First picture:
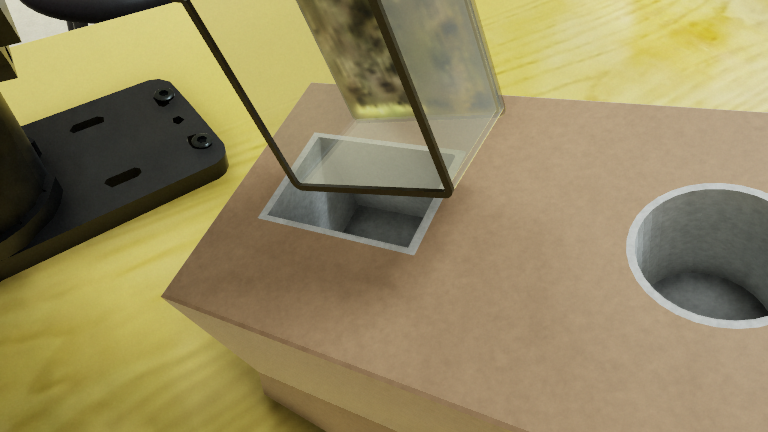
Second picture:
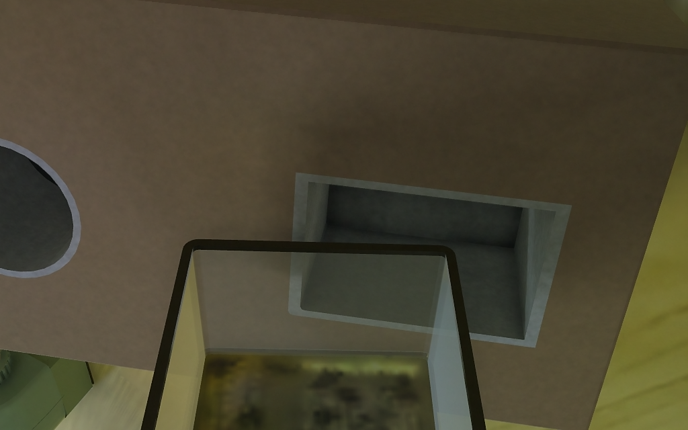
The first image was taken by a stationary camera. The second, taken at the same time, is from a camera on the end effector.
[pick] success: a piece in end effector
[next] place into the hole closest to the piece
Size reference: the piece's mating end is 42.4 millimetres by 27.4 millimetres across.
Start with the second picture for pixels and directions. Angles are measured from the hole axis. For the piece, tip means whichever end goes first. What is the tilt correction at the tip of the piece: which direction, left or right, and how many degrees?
Right, 9.3°
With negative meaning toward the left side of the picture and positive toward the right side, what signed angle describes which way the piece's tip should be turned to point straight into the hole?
+9.3°
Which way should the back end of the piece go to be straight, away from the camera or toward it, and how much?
Toward the camera, 9.1 degrees.
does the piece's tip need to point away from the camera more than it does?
yes
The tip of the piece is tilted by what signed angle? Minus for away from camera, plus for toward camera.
+9.1°
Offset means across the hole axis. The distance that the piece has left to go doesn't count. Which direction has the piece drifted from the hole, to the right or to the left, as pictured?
It has drifted to the left.
